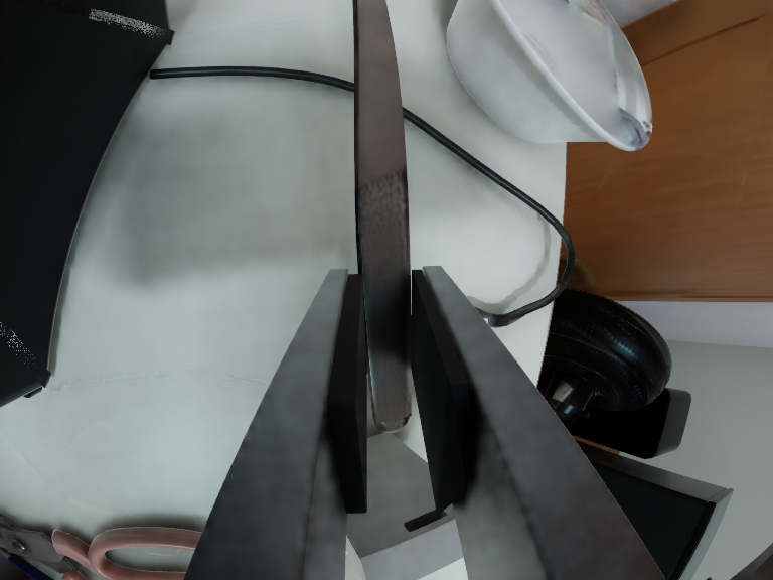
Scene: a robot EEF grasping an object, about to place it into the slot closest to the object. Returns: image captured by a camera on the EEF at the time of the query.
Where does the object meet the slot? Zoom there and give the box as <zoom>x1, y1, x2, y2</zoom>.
<zoom>190, 260, 510, 580</zoom>
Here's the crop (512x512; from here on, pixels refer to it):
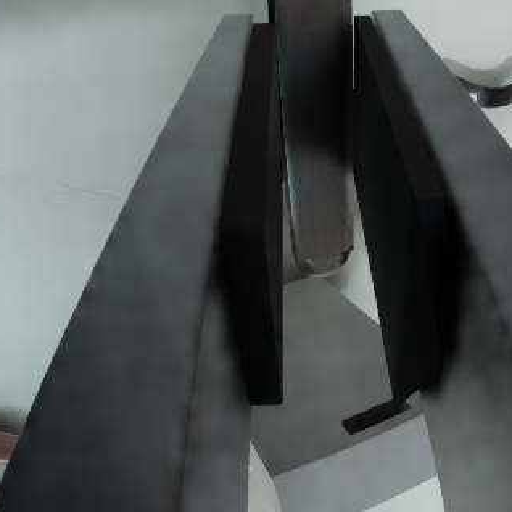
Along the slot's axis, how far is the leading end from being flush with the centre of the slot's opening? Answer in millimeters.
28.7 mm
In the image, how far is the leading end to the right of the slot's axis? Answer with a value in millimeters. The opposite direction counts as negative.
-4.9
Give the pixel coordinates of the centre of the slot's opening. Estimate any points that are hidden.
(375, 415)
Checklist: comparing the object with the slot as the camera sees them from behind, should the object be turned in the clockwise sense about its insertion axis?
No
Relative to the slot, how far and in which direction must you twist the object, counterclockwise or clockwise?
Twist it 8° counterclockwise.
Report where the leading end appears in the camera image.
(324, 276)
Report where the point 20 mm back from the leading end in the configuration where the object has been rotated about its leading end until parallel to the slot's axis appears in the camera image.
(305, 157)
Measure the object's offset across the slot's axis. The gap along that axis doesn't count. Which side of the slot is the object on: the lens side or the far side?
the far side
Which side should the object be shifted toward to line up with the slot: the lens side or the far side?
the lens side
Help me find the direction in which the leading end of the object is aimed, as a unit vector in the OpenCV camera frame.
[0.06, 0.98, 0.20]
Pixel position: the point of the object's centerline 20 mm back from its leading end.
(316, 162)
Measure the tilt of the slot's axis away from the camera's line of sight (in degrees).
48°
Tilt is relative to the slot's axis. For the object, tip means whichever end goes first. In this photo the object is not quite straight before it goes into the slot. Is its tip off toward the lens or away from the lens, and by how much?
Away from the lens, 9°
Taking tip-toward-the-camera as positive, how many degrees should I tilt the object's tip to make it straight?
9 degrees
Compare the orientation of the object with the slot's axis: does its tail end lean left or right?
Right
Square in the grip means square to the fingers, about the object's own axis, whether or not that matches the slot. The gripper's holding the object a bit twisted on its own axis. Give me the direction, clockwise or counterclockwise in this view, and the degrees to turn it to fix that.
Clockwise, 14°
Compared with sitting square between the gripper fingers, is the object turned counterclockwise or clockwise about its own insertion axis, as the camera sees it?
Counterclockwise
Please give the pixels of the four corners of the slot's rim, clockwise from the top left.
(338, 421), (399, 395), (412, 407), (350, 435)
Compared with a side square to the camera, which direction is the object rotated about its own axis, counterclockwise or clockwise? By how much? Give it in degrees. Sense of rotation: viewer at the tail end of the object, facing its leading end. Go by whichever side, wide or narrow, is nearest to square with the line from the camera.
Counterclockwise, 15°
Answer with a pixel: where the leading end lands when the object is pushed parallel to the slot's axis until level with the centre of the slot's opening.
(346, 409)
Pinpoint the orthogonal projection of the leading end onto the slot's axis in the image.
(357, 279)
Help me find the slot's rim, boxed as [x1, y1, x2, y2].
[338, 395, 412, 435]
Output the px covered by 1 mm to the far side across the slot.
3.6
